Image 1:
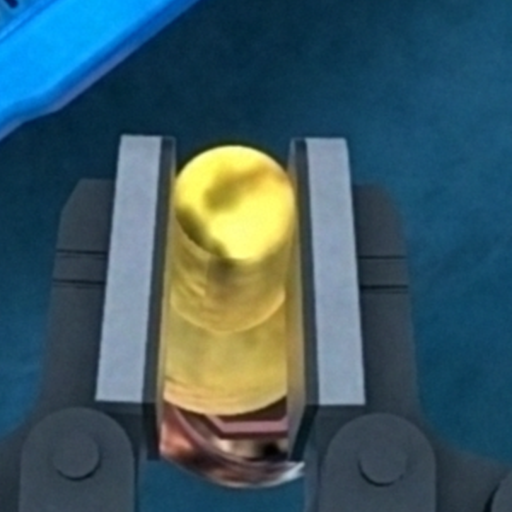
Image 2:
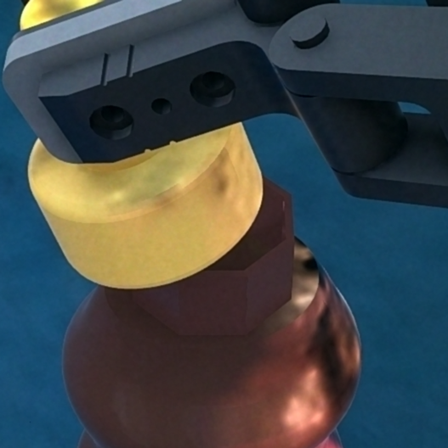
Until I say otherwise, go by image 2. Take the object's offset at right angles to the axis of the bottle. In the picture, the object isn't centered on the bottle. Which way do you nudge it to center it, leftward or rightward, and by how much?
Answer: Rightward, 8.3 mm
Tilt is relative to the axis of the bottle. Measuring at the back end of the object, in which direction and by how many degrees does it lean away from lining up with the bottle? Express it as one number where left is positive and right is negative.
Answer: +18°
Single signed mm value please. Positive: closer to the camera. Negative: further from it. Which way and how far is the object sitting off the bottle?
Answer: 5.2
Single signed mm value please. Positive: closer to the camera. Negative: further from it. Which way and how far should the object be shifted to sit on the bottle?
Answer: -5.2
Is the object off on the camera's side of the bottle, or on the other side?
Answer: the camera's side
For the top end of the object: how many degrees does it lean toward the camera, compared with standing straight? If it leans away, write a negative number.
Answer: -2°
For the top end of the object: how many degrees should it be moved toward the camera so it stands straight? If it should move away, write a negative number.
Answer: +2°
